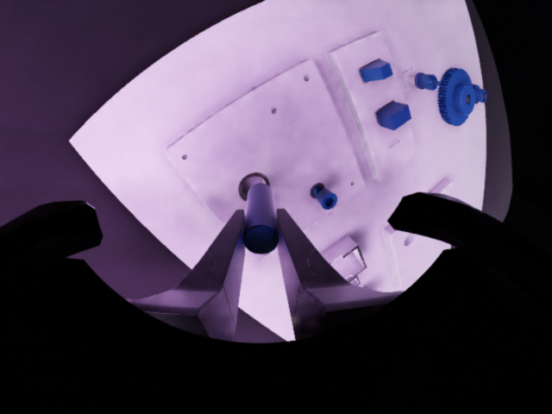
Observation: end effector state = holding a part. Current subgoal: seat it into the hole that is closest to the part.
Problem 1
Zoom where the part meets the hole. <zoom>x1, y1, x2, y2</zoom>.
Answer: <zoom>200, 150, 320, 270</zoom>
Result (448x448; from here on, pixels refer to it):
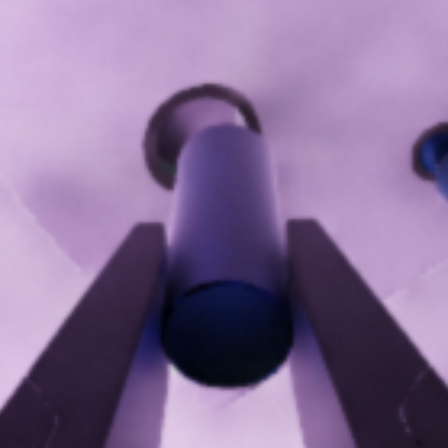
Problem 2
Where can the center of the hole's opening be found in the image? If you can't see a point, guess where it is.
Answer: [202, 142]
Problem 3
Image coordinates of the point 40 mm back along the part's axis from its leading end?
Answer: [227, 297]
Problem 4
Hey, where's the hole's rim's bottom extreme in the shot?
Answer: [204, 185]
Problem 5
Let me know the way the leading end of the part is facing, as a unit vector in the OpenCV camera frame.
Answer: [-0.06, -0.46, 0.89]
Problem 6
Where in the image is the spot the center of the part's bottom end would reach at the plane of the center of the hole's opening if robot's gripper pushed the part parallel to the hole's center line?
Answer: [205, 134]
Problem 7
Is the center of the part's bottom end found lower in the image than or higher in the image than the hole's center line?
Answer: higher
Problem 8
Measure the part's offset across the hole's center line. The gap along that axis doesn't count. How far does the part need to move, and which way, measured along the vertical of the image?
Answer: 1.5 mm toward the bottom
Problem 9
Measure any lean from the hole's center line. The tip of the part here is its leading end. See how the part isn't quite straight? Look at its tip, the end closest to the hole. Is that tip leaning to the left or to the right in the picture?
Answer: Right
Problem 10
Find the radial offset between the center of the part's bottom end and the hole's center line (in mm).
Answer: 1.6 mm
